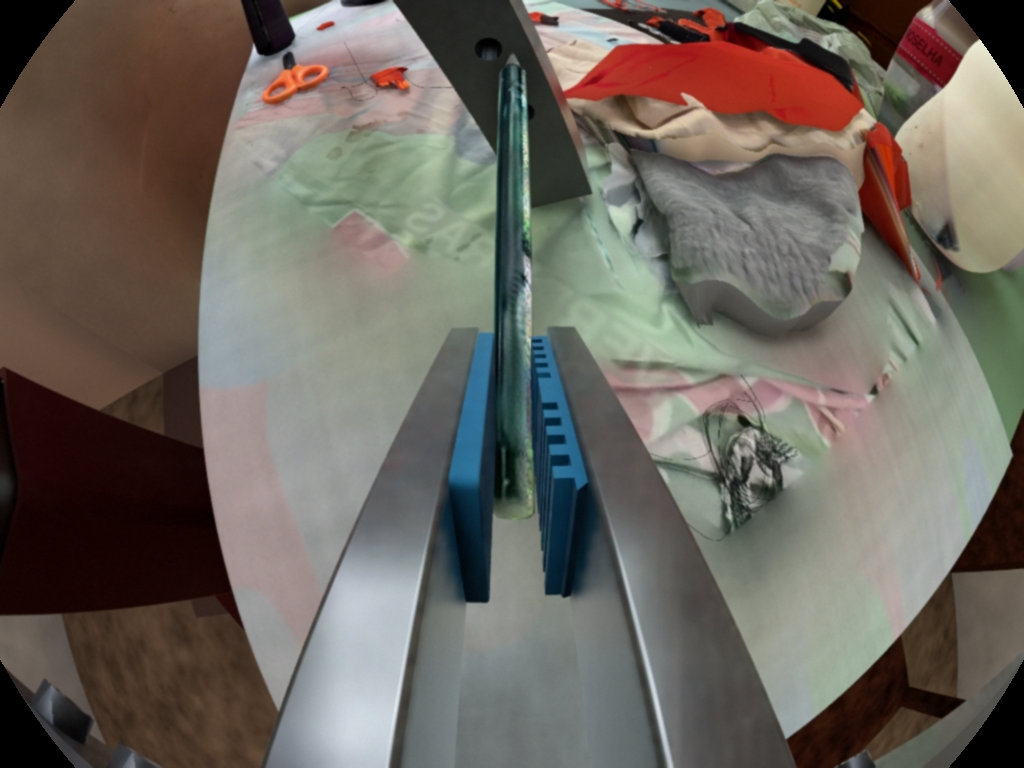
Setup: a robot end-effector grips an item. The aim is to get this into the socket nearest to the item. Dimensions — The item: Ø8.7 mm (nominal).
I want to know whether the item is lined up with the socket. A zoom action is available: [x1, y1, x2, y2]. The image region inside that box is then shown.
[450, 0, 570, 120]
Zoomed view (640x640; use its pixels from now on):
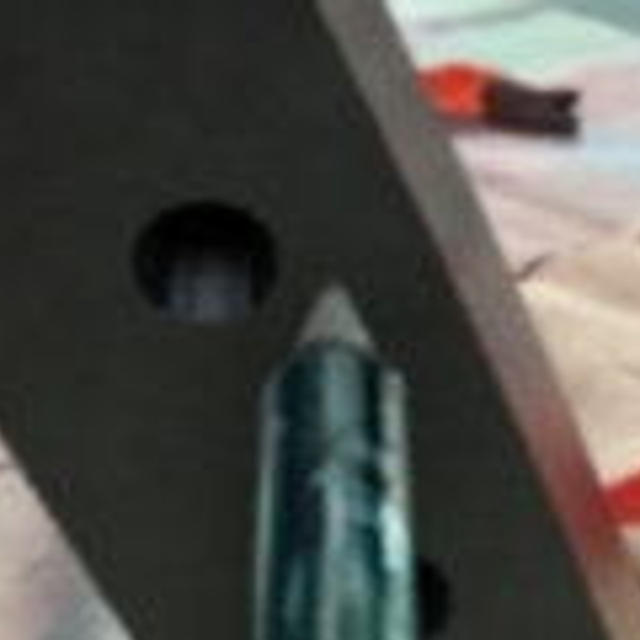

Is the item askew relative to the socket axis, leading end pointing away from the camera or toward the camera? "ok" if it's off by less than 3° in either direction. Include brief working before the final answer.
Leading end at (334, 285)
30 mm back along its center line: (335, 540)
If it were straight, that would be at (329, 483)
The difference has a component of 58.3 px away from the camera
At about 13.99 px/mm, that's 58.3 / 13.99 = 4.2 mm
Its rear end leans asin(4.2 / 30) = 8° that way, so its leading end points toward the camera
Answer: Toward

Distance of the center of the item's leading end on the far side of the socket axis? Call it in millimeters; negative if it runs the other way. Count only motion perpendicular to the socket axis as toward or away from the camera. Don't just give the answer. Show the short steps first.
Leading end at (334, 285), socket at (205, 262)
Gap along the axis ≈ 5.6 mm
Pushed straight in, it lands at (334, 256)
Its miss has a component of 13.9 px toward the camera
Scale that way ≈ 12.02 px/mm
Offset = 13.9 / 12.02 = 1.2 mm
Answer: -1.2

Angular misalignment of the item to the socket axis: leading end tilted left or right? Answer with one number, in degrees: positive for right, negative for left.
-1

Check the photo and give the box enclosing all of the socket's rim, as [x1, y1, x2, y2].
[131, 201, 278, 321]

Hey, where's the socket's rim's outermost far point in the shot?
(201, 322)

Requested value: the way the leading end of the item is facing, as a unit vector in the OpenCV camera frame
[0.00, -0.98, 0.19]

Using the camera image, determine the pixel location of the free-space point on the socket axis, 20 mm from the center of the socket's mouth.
(188, 378)

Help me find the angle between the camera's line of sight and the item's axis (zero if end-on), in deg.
32°
